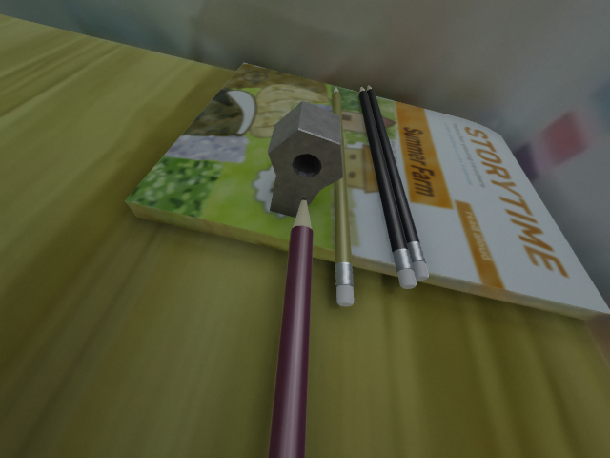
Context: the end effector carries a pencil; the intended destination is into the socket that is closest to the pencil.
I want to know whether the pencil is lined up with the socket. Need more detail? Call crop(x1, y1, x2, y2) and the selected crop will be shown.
crop(220, 120, 380, 280)
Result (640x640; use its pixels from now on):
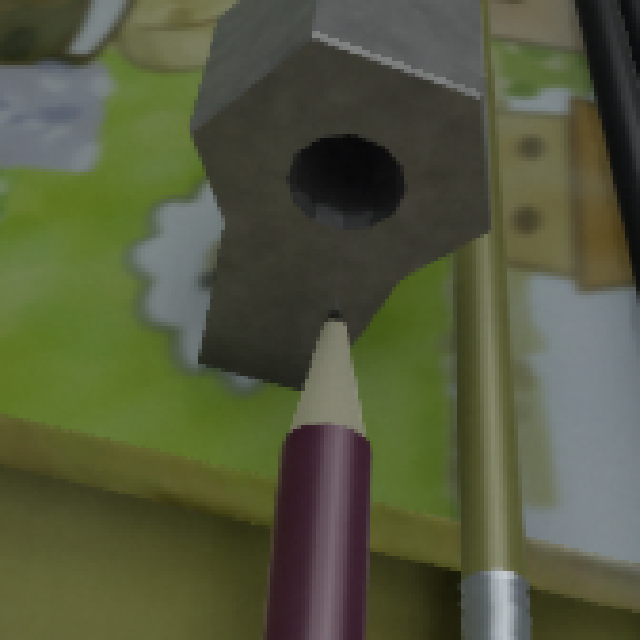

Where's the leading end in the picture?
x=337, y=294

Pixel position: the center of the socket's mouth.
x=346, y=184

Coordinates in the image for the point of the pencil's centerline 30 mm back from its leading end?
x=316, y=597

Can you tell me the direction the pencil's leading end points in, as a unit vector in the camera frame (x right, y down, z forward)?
[0.05, -0.83, 0.56]

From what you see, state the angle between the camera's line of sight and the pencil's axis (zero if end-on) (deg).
47°

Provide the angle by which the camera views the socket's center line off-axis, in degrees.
40°

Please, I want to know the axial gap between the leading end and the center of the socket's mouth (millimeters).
10.8 mm

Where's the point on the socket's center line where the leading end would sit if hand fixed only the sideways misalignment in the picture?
x=338, y=265

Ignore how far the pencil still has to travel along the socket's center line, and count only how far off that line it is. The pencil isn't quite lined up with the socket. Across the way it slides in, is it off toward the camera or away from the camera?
away

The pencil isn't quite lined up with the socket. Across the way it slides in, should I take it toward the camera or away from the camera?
toward

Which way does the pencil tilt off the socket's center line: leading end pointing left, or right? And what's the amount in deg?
left, 1°
